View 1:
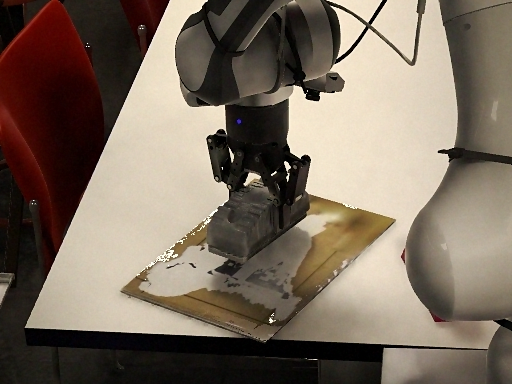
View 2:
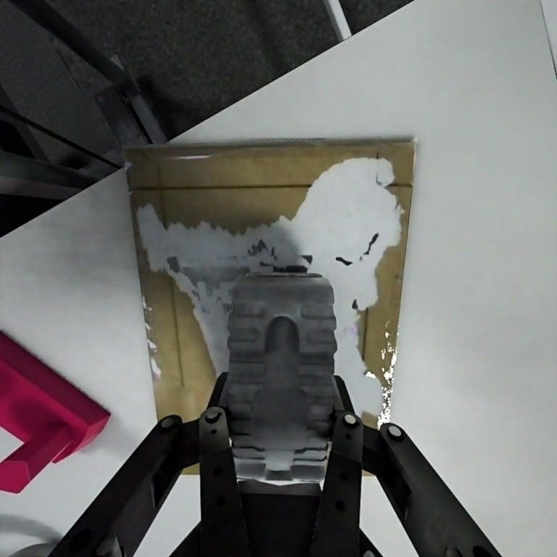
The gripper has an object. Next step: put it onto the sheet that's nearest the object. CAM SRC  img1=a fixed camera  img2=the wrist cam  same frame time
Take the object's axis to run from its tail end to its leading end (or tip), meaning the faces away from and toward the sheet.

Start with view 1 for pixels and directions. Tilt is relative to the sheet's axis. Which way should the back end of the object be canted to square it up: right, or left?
It should be canted left.
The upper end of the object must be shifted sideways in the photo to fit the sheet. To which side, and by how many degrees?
Left, 2°
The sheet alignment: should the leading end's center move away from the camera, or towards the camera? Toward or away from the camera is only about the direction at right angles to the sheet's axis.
towards
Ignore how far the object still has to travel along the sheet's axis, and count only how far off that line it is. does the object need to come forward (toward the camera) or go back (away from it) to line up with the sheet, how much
forward, 16.4 mm
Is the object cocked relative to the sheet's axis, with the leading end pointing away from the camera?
no
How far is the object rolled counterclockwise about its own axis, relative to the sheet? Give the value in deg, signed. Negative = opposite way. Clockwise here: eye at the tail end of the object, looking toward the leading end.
-1
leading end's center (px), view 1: (258, 233)
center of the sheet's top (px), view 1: (260, 253)
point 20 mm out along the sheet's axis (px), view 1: (259, 240)
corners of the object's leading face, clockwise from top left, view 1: (205, 251), (272, 203), (308, 215), (243, 264)
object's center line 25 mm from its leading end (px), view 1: (257, 215)
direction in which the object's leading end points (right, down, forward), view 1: [0.02, 0.88, 0.48]
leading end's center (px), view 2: (282, 361)
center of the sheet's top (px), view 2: (269, 334)
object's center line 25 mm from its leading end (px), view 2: (282, 385)
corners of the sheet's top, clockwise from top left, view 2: (117, 141), (420, 135), (383, 479), (163, 475)
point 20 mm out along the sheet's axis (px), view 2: (267, 346)
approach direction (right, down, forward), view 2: [0.02, -0.20, 0.98]
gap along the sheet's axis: 1.95 cm
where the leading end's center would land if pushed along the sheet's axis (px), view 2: (282, 348)
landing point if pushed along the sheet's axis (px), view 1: (259, 246)
